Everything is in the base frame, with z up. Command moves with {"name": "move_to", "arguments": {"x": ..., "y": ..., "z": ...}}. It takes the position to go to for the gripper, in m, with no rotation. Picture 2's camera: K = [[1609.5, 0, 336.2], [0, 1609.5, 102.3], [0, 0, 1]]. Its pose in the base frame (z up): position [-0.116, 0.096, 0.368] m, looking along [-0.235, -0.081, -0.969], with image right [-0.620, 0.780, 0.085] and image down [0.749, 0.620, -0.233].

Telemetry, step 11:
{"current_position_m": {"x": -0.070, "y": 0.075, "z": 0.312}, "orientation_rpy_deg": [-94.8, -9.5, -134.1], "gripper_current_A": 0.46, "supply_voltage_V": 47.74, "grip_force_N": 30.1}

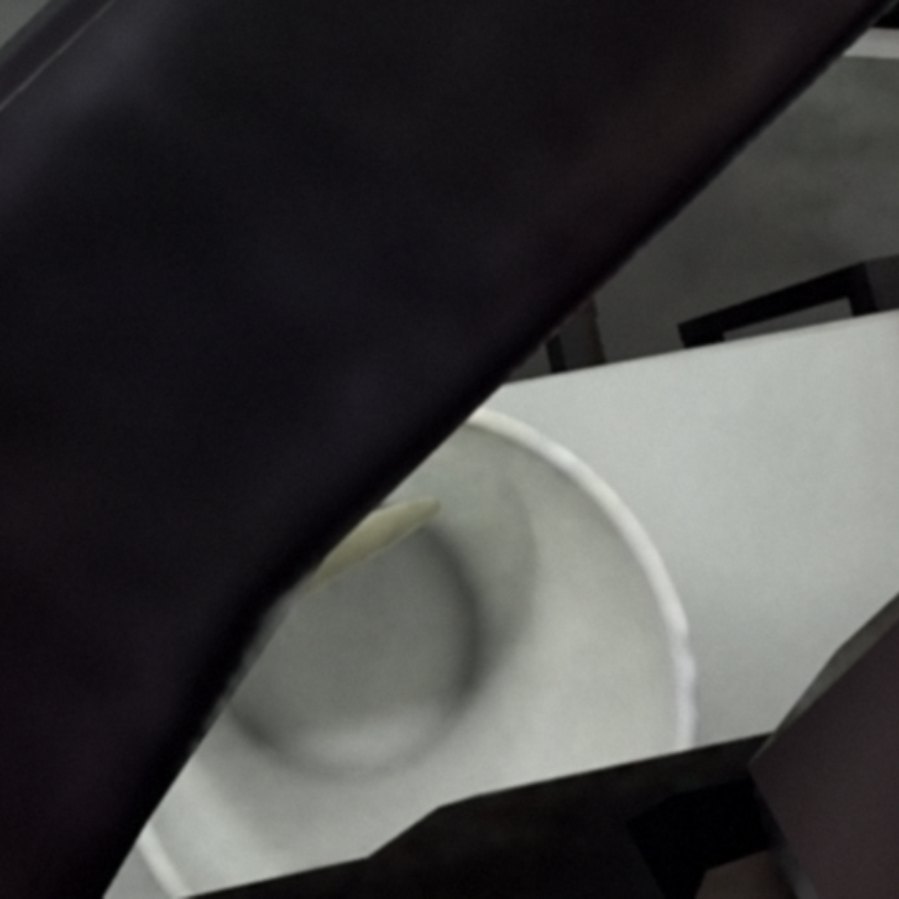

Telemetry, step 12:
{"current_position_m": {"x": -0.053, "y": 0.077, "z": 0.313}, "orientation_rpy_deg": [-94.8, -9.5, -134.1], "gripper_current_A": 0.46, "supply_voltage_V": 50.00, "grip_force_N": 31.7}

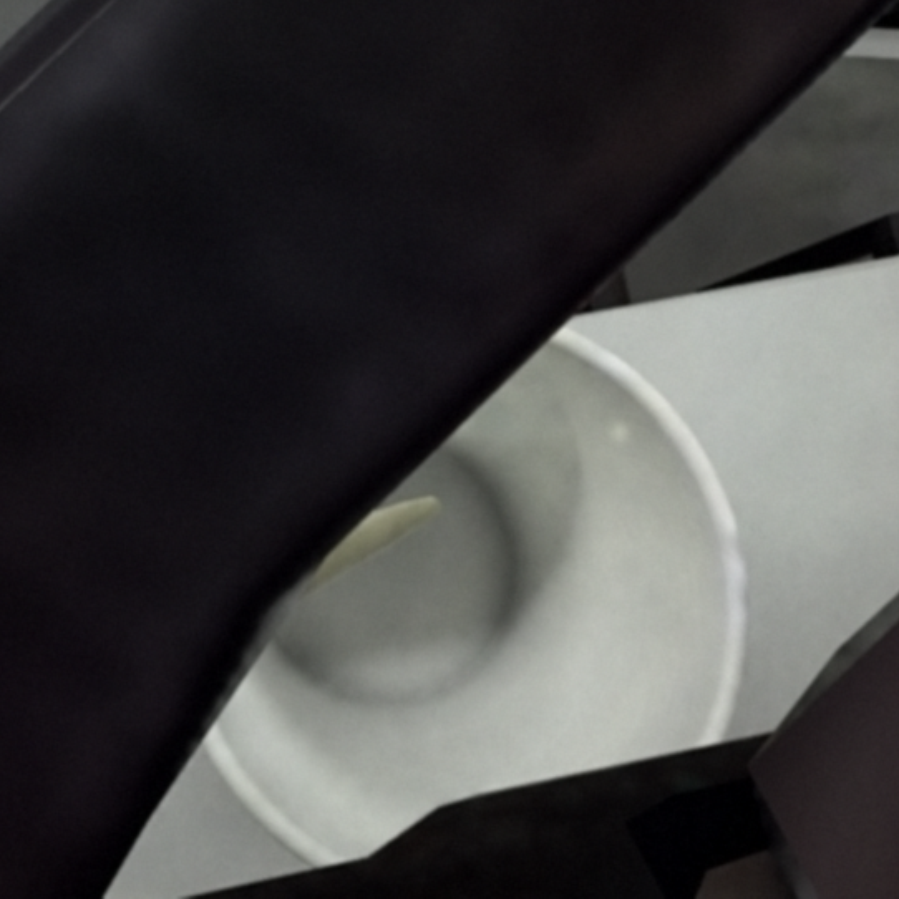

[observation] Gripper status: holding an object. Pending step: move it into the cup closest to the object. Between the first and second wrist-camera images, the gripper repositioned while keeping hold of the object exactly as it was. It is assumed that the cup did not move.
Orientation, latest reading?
[-94.8, -9.5, -134.1]
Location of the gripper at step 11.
{"x": -0.070, "y": 0.075, "z": 0.312}
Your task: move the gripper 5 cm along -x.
{"name": "move_to", "arguments": {"x": -0.103, "y": 0.077, "z": 0.313}}
